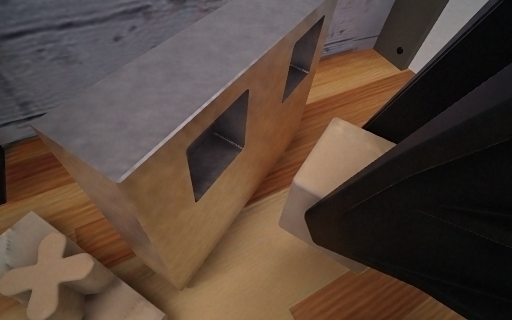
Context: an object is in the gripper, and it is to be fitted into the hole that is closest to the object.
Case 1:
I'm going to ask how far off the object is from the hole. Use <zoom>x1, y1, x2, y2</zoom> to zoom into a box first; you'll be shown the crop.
<zoom>150, 10, 380, 240</zoom>
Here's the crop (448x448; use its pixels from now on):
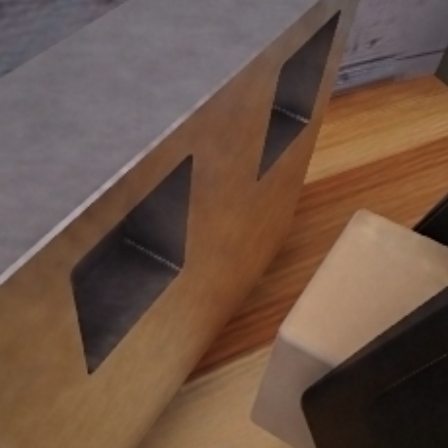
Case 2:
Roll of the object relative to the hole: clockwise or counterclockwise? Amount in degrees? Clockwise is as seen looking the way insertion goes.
0.7 deg clockwise
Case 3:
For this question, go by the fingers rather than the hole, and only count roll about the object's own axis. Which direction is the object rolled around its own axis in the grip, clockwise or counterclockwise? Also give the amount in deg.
5.3 deg counterclockwise
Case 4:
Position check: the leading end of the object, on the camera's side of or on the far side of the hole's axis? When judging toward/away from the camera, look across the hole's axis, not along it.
far side
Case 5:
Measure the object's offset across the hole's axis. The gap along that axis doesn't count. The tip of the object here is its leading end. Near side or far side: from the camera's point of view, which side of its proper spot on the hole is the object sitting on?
Far side
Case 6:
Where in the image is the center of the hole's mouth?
(139, 268)
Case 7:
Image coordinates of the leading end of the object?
(300, 316)
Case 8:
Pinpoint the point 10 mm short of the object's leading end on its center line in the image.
(354, 345)
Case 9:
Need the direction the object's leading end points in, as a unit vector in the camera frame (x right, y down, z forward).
[-0.85, -0.46, 0.26]
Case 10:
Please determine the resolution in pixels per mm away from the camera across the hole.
2.2
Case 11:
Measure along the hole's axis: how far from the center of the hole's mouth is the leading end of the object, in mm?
27.9 mm
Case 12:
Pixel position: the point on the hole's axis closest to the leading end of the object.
(280, 347)
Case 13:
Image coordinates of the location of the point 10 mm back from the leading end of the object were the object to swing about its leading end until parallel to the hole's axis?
(354, 345)
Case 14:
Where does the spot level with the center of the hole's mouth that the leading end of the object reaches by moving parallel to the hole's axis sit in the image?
(165, 243)
